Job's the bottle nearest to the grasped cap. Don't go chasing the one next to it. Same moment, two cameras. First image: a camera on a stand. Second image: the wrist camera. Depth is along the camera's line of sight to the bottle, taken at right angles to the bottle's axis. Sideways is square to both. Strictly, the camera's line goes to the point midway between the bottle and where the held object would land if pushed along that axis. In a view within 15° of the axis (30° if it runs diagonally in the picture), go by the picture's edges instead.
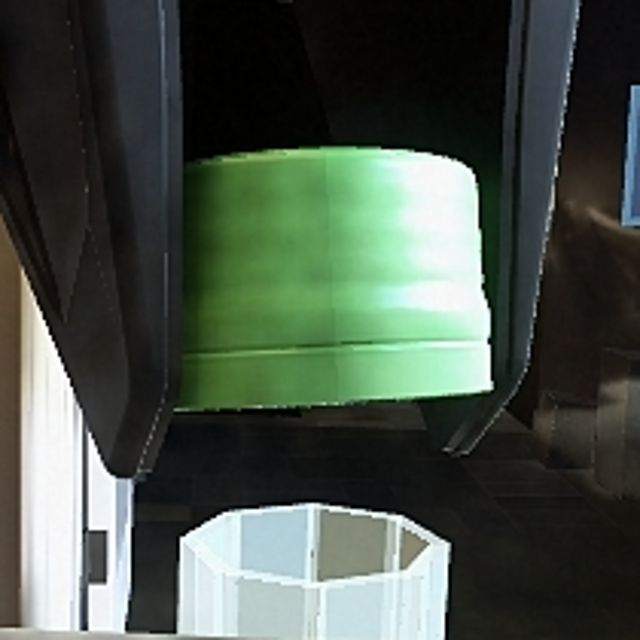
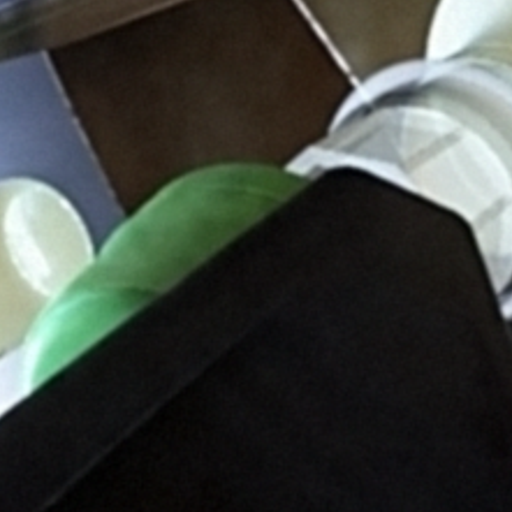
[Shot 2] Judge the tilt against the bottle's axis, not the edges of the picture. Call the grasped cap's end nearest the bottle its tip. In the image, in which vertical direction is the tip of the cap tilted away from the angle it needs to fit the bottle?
Up
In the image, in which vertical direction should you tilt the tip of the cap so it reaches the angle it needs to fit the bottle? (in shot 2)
Down
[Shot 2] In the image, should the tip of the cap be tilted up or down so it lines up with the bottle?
down
